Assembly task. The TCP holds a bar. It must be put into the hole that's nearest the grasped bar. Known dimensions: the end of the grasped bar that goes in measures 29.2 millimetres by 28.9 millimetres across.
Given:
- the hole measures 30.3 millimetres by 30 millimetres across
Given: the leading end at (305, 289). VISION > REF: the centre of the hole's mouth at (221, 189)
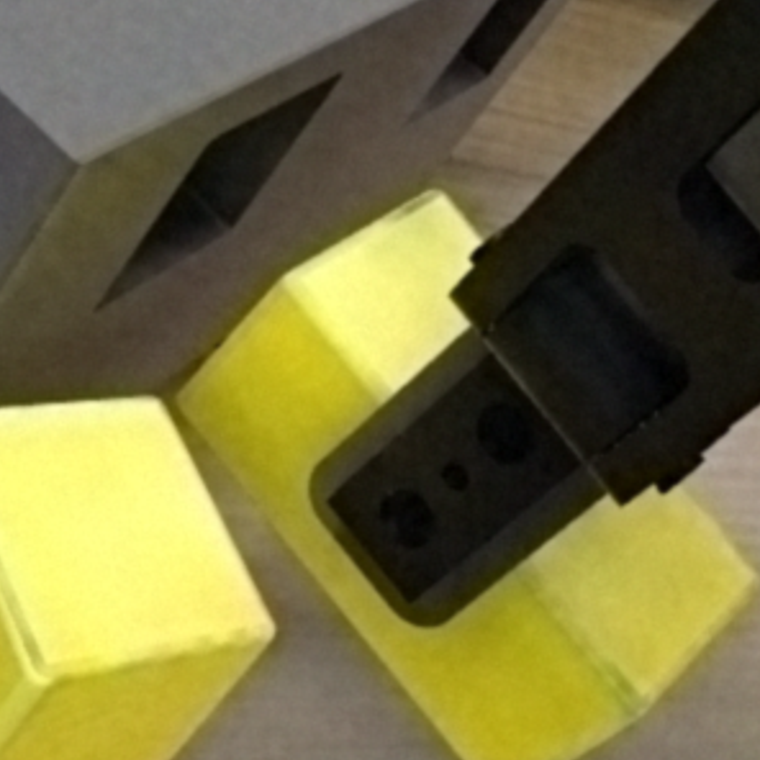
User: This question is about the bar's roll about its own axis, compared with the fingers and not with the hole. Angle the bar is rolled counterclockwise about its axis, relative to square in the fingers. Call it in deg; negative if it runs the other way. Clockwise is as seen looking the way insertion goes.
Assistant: 12
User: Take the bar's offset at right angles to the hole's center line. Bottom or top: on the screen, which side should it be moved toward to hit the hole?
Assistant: top
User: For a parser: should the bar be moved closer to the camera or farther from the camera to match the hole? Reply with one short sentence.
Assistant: It should be moved farther from the camera.
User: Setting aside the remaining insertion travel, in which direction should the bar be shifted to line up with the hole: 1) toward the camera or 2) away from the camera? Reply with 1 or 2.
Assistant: 2
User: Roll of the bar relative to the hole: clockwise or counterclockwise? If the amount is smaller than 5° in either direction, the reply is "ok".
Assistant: Counterclockwise
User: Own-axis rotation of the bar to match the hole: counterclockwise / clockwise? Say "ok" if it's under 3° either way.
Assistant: Clockwise
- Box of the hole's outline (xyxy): [90, 69, 346, 314]
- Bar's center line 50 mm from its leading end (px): (575, 619)
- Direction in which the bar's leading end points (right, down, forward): [-0.64, -0.77, 0.04]
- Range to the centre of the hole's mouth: 25.0 cm
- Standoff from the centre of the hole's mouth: 16 mm
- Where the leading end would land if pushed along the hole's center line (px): (206, 196)
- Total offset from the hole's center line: 3 mm
